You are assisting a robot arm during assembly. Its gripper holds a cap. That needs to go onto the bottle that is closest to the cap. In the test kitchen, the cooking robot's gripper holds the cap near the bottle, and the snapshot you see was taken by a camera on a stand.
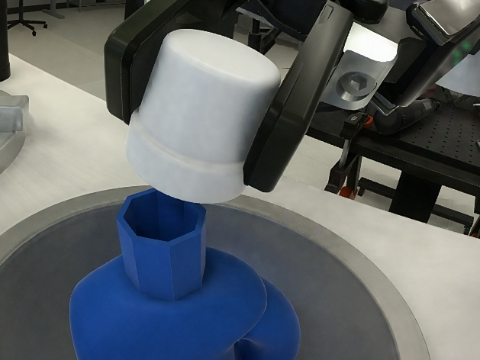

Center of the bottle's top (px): (161, 213)
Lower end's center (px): (188, 159)
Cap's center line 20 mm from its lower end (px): (219, 67)
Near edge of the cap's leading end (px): (189, 203)
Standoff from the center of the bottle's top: 15.2 mm
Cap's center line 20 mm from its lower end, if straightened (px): (194, 60)
